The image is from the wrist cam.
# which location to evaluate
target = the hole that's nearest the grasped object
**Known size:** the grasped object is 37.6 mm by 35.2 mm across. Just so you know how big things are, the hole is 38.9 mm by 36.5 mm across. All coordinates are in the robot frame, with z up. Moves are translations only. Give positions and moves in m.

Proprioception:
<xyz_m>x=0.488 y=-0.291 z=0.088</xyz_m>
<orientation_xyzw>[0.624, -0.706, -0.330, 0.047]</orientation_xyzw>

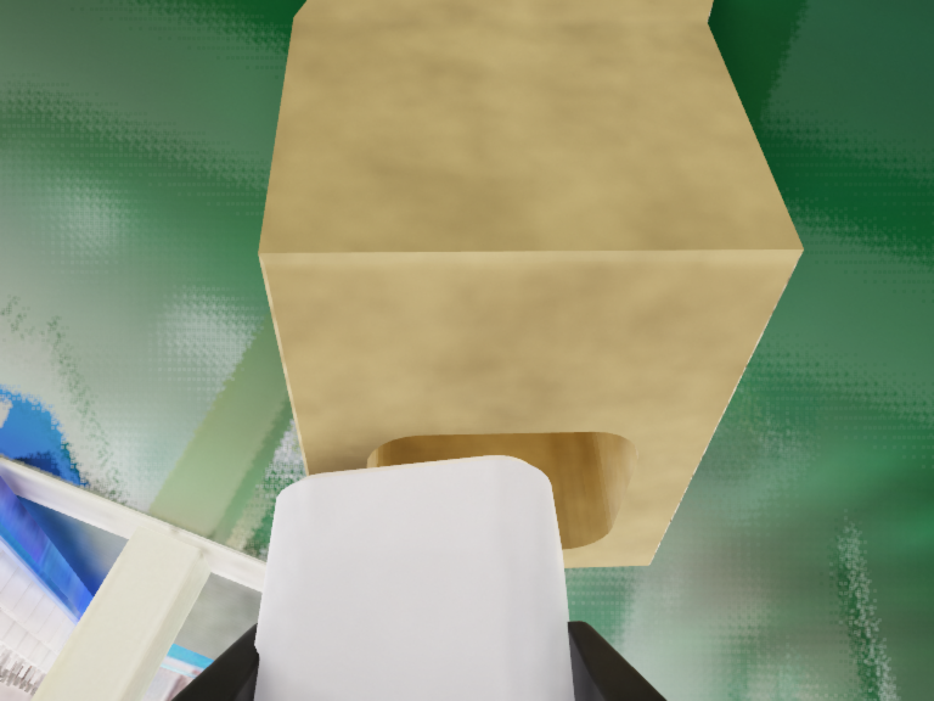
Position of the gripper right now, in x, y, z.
x=0.488 y=-0.291 z=0.088

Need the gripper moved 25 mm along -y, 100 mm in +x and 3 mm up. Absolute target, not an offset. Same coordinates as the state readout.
x=0.588 y=-0.316 z=0.091
